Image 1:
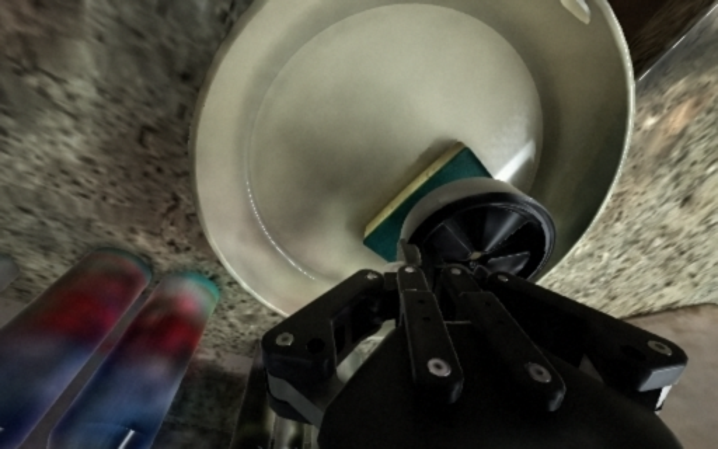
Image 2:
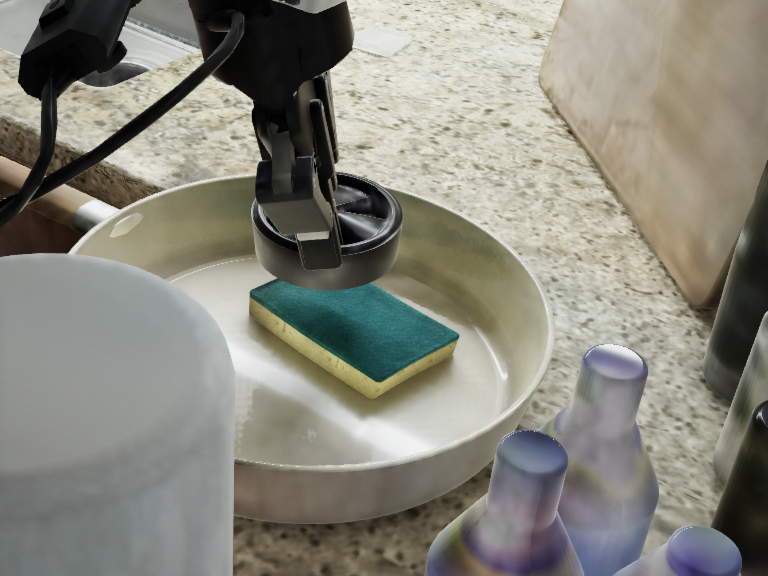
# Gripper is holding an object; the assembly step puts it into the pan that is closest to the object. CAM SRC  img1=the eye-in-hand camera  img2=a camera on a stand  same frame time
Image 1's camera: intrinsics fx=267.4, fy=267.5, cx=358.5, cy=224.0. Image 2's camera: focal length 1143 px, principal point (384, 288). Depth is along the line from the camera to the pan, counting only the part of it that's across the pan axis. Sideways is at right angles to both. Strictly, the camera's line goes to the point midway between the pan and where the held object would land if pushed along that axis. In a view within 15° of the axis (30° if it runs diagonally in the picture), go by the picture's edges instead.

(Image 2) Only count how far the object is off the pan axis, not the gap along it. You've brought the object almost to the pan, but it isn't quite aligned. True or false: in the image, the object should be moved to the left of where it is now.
True

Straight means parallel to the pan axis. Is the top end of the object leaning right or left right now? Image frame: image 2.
Left

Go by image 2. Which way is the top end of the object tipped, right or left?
It's tipped left.

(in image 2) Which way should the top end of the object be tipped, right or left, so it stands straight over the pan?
It should be tipped right.

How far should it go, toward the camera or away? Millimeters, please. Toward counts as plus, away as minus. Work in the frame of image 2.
+35 mm

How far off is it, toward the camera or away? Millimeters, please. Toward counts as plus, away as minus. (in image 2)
-35 mm

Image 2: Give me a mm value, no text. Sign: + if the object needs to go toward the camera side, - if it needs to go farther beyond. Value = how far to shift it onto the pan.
35
